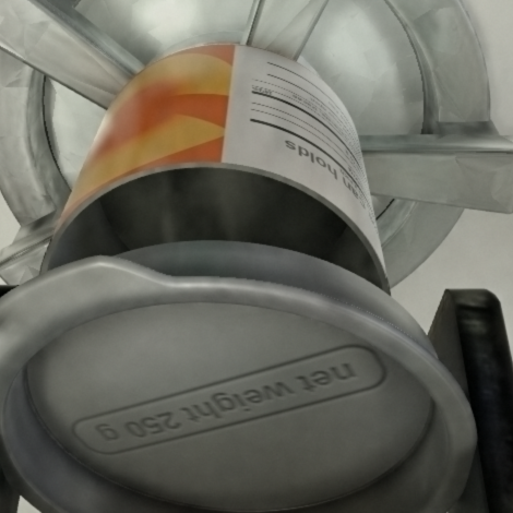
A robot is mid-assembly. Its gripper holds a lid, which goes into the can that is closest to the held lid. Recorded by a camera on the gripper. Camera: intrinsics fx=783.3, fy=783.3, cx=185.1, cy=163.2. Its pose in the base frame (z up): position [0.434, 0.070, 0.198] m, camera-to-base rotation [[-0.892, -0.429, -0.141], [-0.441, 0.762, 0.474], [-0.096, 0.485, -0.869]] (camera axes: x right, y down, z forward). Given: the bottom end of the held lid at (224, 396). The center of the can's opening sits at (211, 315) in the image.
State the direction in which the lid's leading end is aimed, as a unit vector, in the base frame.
[0.06, -0.12, -0.99]
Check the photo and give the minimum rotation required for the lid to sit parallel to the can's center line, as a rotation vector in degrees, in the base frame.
[7, 3, 0]
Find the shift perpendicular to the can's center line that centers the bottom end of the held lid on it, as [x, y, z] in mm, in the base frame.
[-1.0, 10.6, 0.0]
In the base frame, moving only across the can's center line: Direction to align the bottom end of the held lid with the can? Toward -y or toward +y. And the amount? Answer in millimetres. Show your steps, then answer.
Move to the right ≈ -3.3 mm, along [-0.92, -0.40, 0.00]
Move further from the camera ≈ 10.1 mm, along [-0.40, 0.92, 0.00]
y: -3.3 × -0.4 + 10.1 × 0.92 = 10.6 mm
So: 10.6 mm +y
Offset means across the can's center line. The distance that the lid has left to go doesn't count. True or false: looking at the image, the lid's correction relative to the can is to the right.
False
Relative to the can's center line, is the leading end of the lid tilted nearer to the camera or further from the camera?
nearer
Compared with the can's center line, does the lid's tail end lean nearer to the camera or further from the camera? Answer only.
further
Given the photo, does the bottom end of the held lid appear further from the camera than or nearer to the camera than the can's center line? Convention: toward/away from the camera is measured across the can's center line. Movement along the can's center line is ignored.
nearer
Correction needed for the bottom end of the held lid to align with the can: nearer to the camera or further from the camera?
further
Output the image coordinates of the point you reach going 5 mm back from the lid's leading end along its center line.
(222, 426)
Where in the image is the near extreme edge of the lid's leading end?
(240, 241)
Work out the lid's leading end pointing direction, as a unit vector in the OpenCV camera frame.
[0.10, -0.60, 0.79]
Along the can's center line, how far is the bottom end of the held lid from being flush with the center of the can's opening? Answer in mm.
29.3 mm
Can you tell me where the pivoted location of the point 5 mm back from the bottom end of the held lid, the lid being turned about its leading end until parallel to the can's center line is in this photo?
(222, 423)
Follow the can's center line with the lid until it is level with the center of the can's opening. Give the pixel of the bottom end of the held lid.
(233, 272)
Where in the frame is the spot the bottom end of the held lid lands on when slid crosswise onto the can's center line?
(198, 442)
